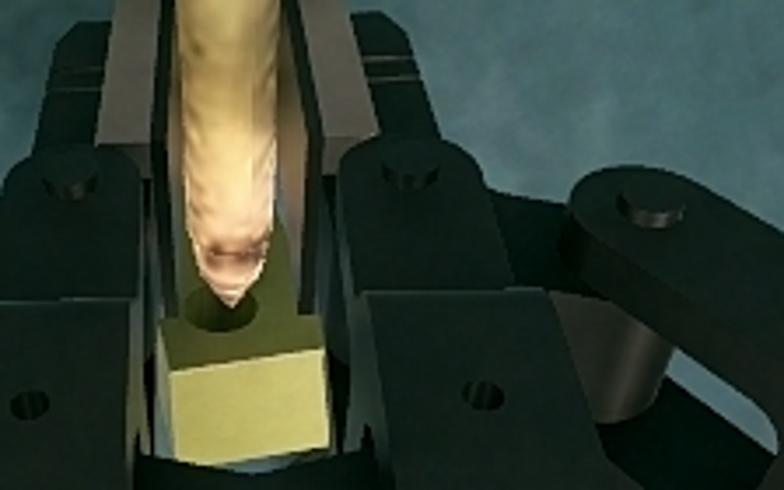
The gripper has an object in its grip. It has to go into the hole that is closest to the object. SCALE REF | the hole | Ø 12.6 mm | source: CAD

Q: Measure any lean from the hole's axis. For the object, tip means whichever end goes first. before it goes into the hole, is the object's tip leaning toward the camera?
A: no

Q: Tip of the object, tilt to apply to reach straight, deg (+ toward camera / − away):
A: 13°

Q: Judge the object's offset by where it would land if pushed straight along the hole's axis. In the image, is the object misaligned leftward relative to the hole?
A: No

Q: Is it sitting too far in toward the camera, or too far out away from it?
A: Too far in toward the camera

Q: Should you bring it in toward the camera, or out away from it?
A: Out away from it
